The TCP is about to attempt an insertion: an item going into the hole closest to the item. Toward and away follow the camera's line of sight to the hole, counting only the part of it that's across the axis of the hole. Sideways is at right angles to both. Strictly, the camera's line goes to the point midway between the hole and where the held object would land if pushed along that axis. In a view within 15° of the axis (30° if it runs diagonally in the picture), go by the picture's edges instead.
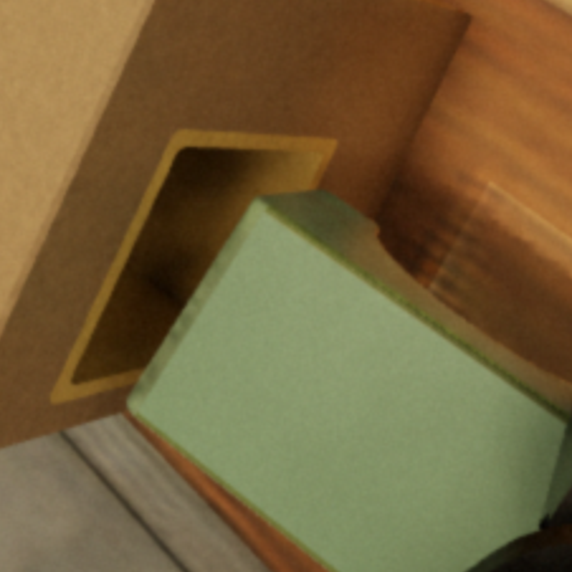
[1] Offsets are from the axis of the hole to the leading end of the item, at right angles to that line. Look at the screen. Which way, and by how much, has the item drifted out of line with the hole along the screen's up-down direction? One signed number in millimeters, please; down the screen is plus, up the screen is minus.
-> +0.9 mm
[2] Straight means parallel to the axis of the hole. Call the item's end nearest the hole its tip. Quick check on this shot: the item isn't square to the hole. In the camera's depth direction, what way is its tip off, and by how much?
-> Toward the camera, 14°
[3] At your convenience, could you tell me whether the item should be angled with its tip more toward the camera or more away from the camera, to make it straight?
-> Away
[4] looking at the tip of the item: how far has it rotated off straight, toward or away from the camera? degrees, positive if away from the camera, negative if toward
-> -14°
